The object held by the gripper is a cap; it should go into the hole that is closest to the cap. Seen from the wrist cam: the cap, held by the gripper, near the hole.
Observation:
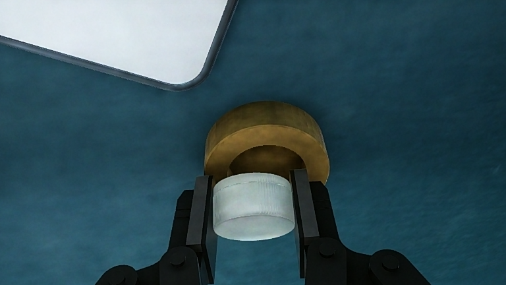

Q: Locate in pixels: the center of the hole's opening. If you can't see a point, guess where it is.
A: (267, 175)

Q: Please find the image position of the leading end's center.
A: (252, 188)

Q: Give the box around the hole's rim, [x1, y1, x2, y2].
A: [227, 145, 306, 202]

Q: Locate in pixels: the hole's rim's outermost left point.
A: (227, 178)

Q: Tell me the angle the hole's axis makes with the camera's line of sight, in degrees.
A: 45°

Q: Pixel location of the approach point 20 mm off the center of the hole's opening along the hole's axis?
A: (270, 212)

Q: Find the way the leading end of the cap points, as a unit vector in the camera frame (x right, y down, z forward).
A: [-0.05, -0.87, 0.48]

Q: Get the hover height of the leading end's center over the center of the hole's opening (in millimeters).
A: 7 mm

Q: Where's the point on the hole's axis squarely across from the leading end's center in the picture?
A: (268, 188)

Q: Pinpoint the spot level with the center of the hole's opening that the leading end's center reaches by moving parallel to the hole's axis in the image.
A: (251, 175)

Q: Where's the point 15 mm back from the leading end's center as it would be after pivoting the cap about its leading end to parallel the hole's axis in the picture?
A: (253, 218)

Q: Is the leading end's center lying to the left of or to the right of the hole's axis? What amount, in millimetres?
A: left, 6 mm

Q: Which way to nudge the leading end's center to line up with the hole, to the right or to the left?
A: right

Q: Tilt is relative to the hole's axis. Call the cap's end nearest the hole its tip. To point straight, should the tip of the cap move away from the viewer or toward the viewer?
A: away

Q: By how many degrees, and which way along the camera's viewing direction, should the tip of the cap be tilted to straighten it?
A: 21° away from the camera
